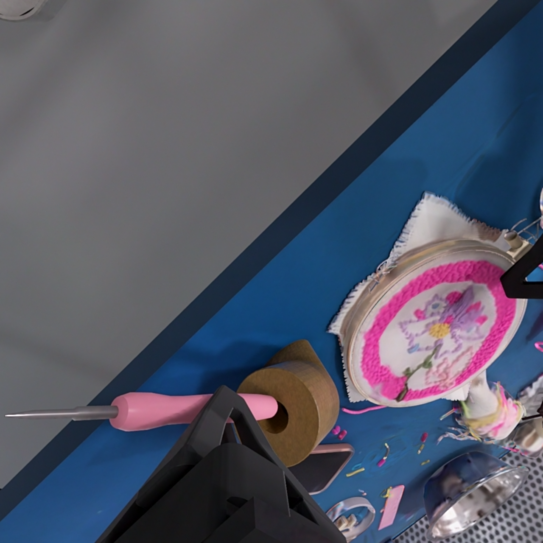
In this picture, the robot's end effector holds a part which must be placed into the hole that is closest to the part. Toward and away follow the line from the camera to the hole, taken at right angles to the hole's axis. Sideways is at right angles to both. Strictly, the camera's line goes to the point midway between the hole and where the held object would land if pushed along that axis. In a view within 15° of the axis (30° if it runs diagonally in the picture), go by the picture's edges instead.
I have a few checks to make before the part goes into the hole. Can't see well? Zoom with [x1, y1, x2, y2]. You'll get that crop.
[230, 340, 330, 440]
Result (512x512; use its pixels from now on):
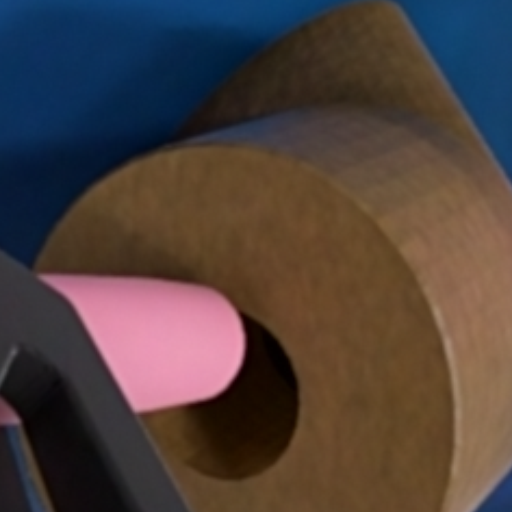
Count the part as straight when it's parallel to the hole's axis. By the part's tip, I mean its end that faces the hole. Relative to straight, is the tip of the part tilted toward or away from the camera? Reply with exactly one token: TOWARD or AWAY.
TOWARD
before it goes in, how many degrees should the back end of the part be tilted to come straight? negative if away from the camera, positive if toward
+3°
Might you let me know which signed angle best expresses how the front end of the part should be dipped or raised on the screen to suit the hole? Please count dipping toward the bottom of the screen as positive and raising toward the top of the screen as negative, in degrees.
-13°
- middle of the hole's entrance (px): (222,393)
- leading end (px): (203,341)
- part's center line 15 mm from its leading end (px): (126,344)
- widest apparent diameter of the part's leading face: 113 px
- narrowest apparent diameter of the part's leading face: 89 px
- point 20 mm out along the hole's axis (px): (146,440)
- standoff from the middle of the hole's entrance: 3.2 mm
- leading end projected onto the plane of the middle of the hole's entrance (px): (214,335)
